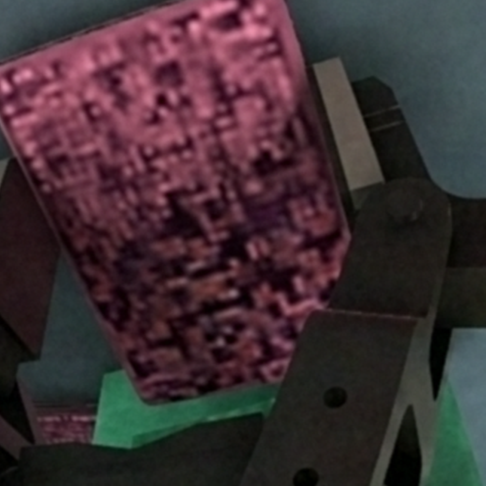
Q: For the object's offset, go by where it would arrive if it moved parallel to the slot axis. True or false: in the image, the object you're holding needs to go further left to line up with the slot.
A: True

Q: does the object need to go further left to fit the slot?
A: yes

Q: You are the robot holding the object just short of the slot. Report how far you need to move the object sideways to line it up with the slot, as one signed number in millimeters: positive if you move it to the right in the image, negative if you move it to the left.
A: -10.2 mm

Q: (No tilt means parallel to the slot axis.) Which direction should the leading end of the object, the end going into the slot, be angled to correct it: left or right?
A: right

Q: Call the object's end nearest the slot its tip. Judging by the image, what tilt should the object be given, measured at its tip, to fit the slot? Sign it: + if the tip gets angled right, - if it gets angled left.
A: 7°

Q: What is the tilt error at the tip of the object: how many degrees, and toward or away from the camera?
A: 3° toward the camera
